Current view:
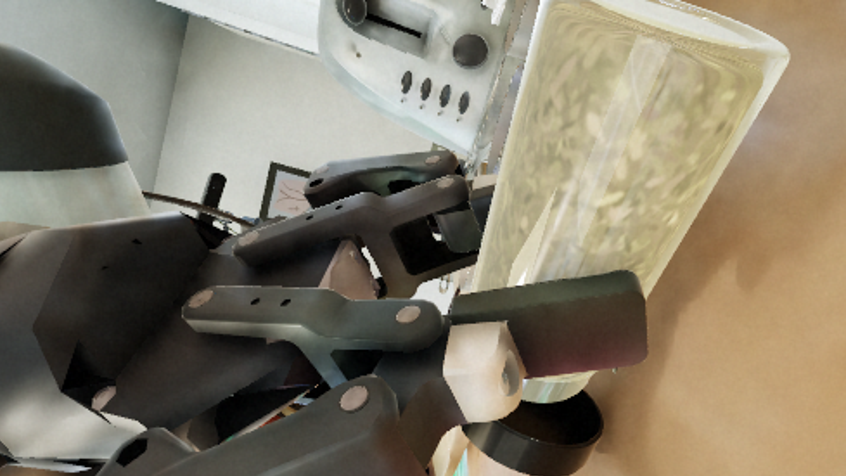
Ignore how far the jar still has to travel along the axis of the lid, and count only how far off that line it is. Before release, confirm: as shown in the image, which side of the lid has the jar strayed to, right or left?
Left
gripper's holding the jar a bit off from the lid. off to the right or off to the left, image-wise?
to the left
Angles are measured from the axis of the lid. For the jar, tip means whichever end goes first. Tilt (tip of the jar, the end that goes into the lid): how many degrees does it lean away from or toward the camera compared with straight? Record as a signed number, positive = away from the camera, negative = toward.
20°
